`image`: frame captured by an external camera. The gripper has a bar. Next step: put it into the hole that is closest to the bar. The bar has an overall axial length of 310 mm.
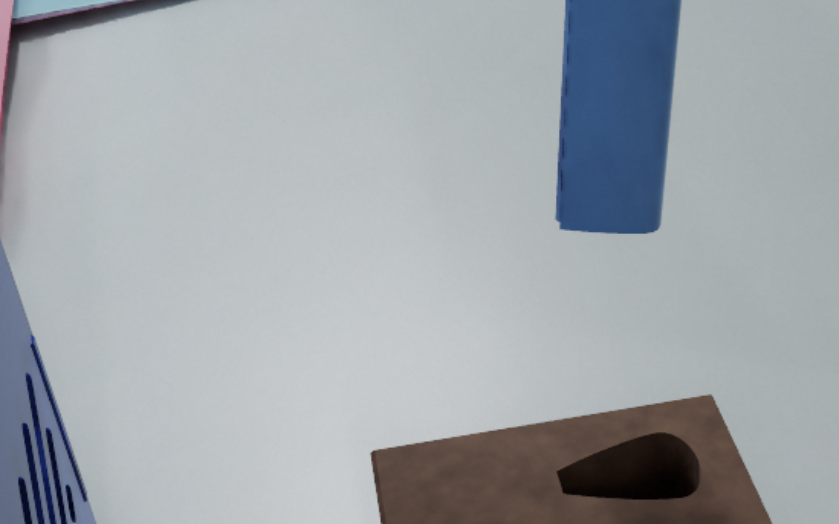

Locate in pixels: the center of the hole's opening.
[629, 471]

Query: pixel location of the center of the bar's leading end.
[608, 220]

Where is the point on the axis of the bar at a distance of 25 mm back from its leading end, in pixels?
[622, 26]

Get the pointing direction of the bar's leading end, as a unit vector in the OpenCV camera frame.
[0.02, 0.84, 0.55]

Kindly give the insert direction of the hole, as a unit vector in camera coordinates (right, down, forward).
[0.12, 0.80, 0.59]

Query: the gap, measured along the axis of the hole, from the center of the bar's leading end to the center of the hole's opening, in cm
2.98 cm

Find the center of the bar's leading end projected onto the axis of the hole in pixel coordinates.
[622, 280]

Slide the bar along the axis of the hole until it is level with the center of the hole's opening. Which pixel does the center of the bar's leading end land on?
[615, 407]

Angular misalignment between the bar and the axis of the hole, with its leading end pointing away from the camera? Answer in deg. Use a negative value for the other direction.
-4

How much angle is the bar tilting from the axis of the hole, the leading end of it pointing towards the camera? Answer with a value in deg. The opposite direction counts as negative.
4

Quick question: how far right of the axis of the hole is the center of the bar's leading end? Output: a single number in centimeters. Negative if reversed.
-0.14

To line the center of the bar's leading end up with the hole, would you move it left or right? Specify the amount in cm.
Right, 0.14 cm

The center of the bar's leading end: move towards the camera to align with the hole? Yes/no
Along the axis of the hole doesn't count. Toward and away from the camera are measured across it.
Yes

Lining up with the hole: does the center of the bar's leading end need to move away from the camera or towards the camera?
Towards

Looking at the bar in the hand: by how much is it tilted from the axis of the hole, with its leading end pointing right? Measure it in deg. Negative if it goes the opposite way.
-5

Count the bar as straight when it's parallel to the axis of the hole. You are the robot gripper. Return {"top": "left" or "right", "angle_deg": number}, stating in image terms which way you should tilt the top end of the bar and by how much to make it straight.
{"top": "left", "angle_deg": 5}
